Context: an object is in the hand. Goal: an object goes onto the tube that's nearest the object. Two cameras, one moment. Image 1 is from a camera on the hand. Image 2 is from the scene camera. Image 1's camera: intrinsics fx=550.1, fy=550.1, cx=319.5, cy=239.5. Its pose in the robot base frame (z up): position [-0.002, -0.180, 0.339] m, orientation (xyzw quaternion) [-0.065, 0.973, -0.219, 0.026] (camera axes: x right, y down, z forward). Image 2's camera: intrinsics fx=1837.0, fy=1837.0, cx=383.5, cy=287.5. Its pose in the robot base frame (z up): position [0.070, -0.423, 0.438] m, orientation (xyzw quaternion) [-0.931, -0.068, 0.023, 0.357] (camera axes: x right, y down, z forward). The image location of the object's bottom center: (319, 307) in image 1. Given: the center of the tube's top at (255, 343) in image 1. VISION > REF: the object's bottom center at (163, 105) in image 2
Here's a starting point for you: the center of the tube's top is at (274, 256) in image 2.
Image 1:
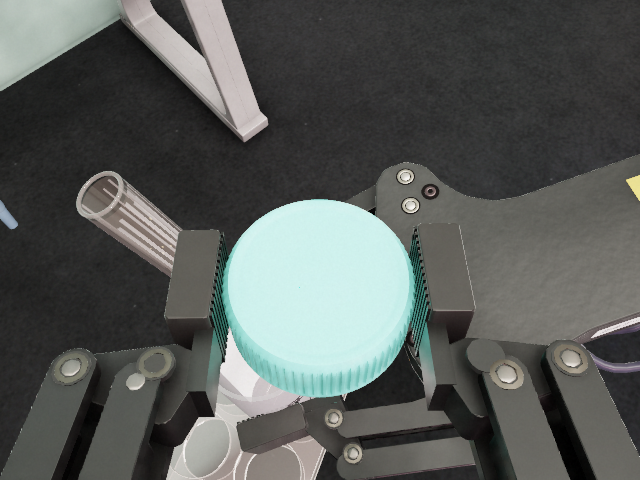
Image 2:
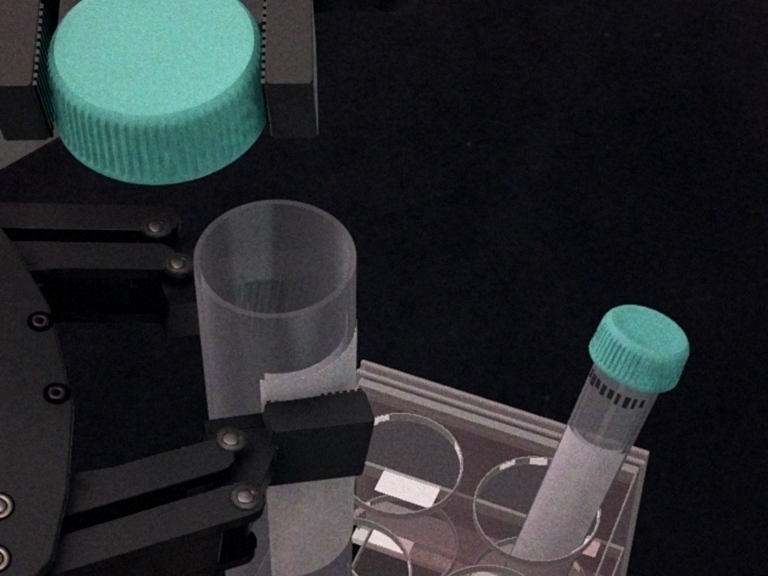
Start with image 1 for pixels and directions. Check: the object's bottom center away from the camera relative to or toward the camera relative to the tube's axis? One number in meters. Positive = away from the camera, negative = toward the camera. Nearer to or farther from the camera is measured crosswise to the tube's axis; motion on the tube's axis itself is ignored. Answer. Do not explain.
-0.007

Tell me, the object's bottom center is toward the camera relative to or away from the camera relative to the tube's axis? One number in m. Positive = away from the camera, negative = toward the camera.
-0.007

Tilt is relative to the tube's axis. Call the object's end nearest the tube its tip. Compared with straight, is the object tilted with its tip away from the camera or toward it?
It's tilted with its tip toward the camera.

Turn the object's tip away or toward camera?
away

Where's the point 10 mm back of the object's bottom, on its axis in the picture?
(318, 285)

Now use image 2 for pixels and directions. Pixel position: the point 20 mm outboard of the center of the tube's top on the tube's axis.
(270, 173)

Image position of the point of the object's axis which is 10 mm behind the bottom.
(156, 60)

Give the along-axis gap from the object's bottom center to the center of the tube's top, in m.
0.033

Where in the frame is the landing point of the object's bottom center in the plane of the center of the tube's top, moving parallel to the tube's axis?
(179, 248)

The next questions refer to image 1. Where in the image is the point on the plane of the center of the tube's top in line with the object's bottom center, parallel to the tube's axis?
(322, 350)

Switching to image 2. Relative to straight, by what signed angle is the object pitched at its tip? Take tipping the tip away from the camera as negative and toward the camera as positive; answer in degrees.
-3°

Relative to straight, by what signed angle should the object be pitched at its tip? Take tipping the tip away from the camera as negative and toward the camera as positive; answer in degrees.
+3°
